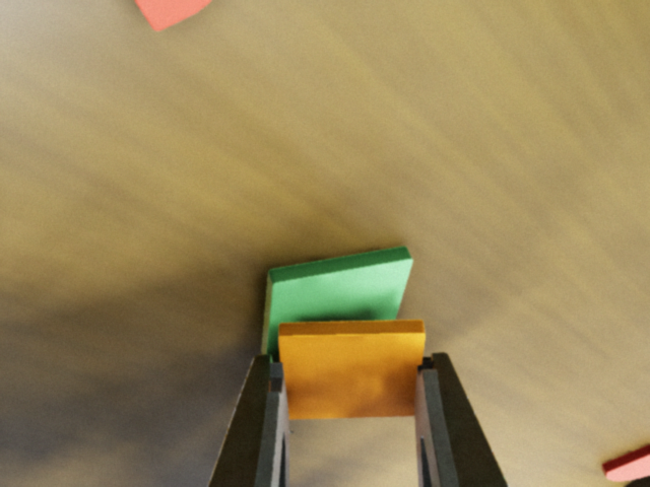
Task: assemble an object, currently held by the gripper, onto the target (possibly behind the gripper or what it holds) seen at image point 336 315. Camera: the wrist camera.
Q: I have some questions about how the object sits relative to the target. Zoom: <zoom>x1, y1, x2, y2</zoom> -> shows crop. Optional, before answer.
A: <zoom>230, 220, 470, 460</zoom>
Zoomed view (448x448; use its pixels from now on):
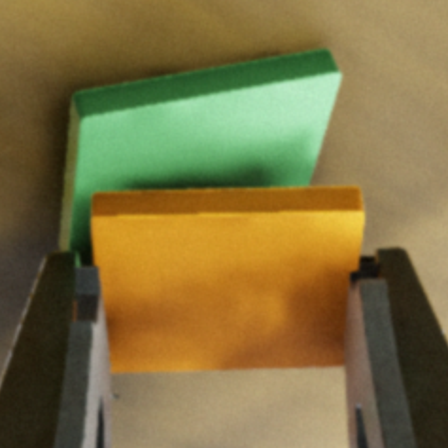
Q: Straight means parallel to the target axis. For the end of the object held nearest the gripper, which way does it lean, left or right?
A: left
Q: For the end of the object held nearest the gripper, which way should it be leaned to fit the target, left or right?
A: right
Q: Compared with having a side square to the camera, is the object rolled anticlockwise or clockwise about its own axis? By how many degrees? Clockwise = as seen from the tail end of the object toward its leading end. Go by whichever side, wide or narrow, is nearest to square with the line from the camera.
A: clockwise, 3°
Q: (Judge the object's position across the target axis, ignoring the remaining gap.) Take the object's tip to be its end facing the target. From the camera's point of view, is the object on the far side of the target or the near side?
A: The far side
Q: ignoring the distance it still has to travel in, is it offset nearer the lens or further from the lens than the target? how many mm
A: further from the lens, 8.2 mm
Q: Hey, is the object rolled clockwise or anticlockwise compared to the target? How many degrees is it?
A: anticlockwise, 6°
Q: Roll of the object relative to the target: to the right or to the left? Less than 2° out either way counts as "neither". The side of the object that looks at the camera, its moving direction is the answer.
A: left
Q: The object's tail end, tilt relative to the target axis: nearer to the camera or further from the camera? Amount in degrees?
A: nearer, 10°
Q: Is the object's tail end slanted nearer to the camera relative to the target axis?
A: yes
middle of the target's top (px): (199, 178)
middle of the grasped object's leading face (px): (224, 270)
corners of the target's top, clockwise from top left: (80, 119), (345, 72), (298, 226), (65, 275)
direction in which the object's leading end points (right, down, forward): [-0.02, -0.70, 0.72]
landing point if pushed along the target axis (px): (206, 222)
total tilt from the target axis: 17°
